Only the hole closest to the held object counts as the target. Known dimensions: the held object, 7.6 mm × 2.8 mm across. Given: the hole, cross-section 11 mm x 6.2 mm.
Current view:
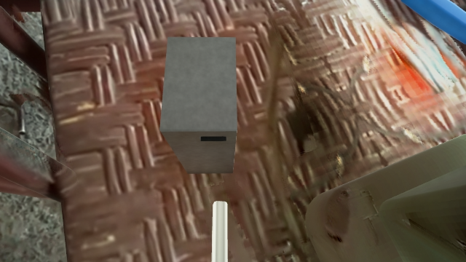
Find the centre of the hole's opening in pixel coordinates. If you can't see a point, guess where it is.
[213, 138]
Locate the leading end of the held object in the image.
[220, 202]
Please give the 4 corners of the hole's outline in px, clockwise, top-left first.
[199, 136], [226, 136], [226, 141], [200, 141]
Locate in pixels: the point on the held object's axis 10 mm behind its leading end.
[219, 227]
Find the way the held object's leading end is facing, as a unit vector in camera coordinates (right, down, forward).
[-0.01, -0.87, 0.49]
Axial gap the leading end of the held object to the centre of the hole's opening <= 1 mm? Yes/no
no
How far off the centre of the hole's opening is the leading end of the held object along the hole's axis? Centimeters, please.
2.53 cm
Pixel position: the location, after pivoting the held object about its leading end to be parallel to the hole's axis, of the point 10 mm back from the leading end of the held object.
[219, 228]
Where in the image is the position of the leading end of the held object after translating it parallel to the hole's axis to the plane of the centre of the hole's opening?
[220, 143]
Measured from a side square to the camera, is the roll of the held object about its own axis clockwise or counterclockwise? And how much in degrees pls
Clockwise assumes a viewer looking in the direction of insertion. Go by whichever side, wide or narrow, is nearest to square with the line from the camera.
clockwise, 9.4°
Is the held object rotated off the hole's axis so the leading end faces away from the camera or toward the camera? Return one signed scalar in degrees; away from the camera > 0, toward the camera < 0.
8.4
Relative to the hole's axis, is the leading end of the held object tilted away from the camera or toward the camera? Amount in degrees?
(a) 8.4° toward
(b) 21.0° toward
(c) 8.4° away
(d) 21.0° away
c
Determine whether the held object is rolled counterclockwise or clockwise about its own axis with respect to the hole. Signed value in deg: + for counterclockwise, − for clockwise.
-10.8
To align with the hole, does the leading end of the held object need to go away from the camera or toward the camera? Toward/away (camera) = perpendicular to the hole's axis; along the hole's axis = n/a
toward
